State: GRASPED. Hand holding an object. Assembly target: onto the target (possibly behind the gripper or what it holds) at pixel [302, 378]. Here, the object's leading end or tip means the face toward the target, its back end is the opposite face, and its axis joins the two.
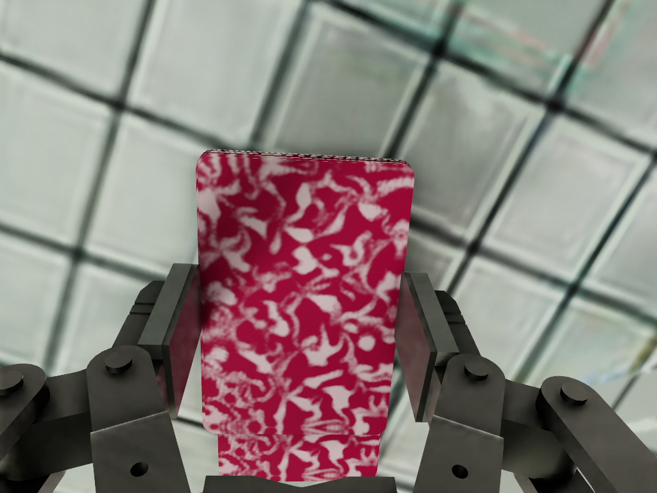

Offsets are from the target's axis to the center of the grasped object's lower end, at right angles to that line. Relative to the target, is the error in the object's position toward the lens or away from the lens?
Toward the lens
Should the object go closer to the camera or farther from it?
Farther
